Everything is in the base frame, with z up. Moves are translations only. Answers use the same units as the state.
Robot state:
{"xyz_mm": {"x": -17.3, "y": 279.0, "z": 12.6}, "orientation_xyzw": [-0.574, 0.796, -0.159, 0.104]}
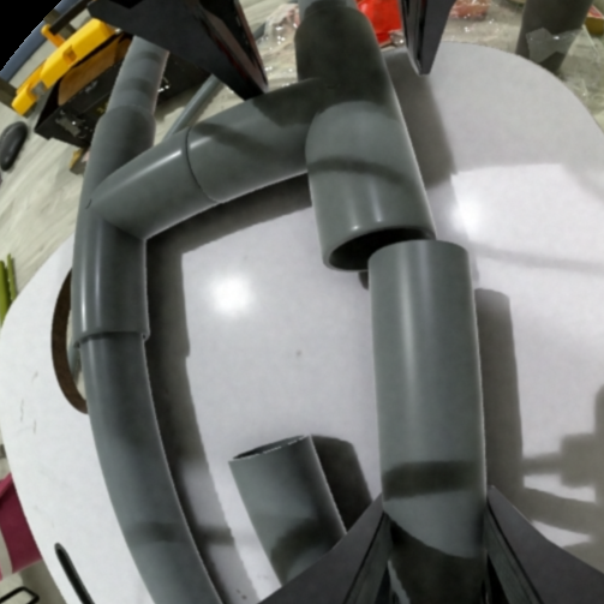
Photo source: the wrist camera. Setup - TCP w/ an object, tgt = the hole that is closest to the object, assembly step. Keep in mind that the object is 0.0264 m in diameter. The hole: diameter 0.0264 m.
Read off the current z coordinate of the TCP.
12.6 mm
